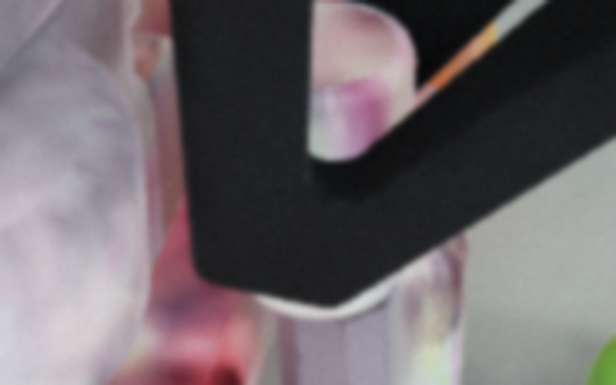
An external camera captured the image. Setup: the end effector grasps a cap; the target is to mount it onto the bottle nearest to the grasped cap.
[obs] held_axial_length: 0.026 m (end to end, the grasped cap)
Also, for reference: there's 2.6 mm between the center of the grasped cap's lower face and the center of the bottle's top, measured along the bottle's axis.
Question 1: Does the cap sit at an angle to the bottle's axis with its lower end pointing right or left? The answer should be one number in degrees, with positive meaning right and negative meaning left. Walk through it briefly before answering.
Lower end at (319, 265)
20 mm back along its center line: (318, 100)
If it were straight, that would be at (311, 101)
The difference has a component of 6.4 px right
At about 11.22 px/mm, that's 6.4 / 11.22 = 0.6 mm
Its tail end leans asin(0.6 / 20) = 2° that way, so its lower end points left
Final answer: -2
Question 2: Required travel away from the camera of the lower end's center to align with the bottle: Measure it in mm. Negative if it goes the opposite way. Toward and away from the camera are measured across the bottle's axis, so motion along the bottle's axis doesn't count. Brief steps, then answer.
Lower end at (319, 265), bottle at (336, 279)
Gap along the axis ≈ 2.6 mm
Pushed straight on, it lands at (320, 284)
Its miss has a component of 4.2 px toward the camera
Scale that way ≈ 6.71 px/mm
Offset = 4.2 / 6.71 = 0.6 mm
Final answer: 0.6
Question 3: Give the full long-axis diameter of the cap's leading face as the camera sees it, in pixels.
167 px
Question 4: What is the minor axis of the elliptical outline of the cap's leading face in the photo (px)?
112 px
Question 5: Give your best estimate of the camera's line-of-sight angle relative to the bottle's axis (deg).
47°
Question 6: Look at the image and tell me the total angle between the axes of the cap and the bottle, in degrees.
2°
